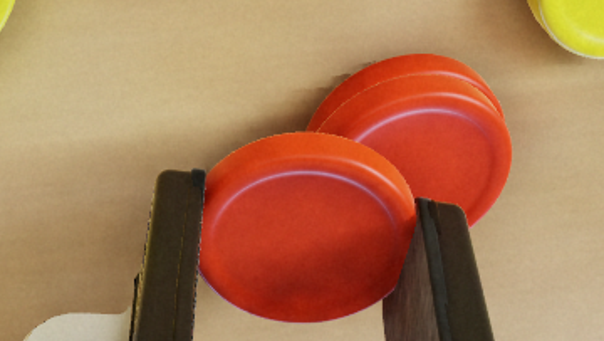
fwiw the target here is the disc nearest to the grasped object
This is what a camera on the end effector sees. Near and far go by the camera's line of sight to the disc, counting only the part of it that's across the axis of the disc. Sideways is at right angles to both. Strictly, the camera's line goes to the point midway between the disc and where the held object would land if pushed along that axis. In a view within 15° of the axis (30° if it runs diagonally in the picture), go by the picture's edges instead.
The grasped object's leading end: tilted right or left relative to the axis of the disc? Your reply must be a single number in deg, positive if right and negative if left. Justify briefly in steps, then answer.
Leading end at (303,220)
10 mm back along its center line: (304,269)
If it were straight, that would be at (320,268)
The difference has a component of 15.2 px left
At about 7.43 px/mm, that's 15.2 / 7.43 = 2.0 mm
Its tail end leans asin(2.0 / 10) = 12° that way, so its leading end points right
=> 12
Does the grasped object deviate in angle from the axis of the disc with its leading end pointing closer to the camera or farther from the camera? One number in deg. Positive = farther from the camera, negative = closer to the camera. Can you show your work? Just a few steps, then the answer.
Leading end at (303,220)
10 mm back along its center line: (304,269)
If it were straight, that would be at (320,268)
The difference has a component of 4.6 px closer to the camera
At about 5.2 px/mm, that's 4.6 / 5.2 = 0.9 mm
Its tail end leans asin(0.9 / 10) = 5° that way, so its leading end points farther from the camera
=> 5
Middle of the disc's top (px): (412,184)
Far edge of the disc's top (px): (438,252)
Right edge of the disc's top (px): (513,139)
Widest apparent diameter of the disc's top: 216 px
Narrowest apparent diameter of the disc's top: 155 px
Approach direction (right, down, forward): [-0.21, -0.65, 0.73]
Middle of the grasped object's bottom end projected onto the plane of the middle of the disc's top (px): (296,202)
